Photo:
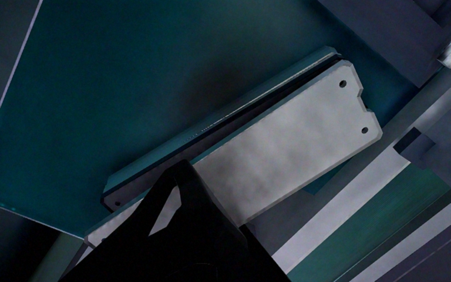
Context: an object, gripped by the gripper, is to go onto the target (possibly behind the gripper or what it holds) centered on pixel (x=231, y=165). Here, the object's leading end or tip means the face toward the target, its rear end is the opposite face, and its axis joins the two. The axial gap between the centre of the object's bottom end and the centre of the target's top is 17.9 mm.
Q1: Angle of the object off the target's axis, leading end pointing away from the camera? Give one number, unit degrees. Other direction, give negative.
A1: 2

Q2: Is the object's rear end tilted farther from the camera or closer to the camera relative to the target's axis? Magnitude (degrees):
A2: Closer, 2 deg

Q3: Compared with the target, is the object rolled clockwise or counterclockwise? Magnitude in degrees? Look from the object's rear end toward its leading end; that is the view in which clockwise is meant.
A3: 0 deg

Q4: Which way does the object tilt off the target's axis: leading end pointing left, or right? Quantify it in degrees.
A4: Left, 8 deg

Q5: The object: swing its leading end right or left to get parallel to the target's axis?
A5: Right

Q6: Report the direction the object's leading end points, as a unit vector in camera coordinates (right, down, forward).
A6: [-0.18, -0.45, 0.87]

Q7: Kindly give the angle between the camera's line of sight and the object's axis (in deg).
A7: 36 deg

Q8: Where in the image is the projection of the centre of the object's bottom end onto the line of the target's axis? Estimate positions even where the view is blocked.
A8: (233, 183)

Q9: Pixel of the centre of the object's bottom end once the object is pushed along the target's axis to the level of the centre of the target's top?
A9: (231, 164)

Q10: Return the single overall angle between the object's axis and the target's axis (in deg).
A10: 8 deg
